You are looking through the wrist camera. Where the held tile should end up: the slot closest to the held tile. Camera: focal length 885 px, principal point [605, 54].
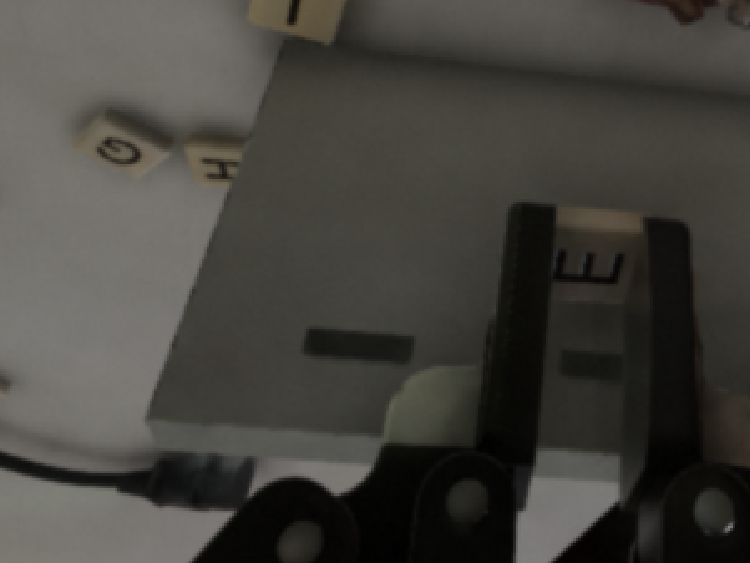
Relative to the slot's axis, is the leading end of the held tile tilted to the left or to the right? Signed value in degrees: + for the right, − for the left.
3
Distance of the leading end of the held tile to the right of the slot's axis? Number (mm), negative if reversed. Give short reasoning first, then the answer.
Leading end at [578, 291], slot at [611, 367]
Gap along the axis ≈ 24.2 mm
Pushed straight in, it lands at [560, 352]
Its miss has a component of 52.4 px to the left
Scale that way ≈ 5.24 px/mm
Offset = 52.4 / 5.24 = 10.0 mm
=> -10.0
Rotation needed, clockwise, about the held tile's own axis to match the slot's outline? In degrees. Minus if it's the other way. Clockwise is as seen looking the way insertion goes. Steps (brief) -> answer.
Across its leading end, its midline runs from [522, 288] to [633, 295]
Matched to the slot, that would run from [522, 286] to [633, 296]
So it's rolled about 2° anticlockwise
=> 2
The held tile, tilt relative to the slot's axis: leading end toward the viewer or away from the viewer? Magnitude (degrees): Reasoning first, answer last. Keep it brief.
If it were straight, the held tile would be seen about 29° from end-on
It's seen about 36° from end-on
Its tail end leans 36 - 29 = 7° away from the viewer, so its leading end points toward the viewer
=> toward, 7°
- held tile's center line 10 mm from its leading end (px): [586, 255]
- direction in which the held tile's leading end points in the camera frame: [-0.15, 0.77, 0.62]
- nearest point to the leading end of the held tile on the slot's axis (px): [634, 308]
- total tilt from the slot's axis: 8°
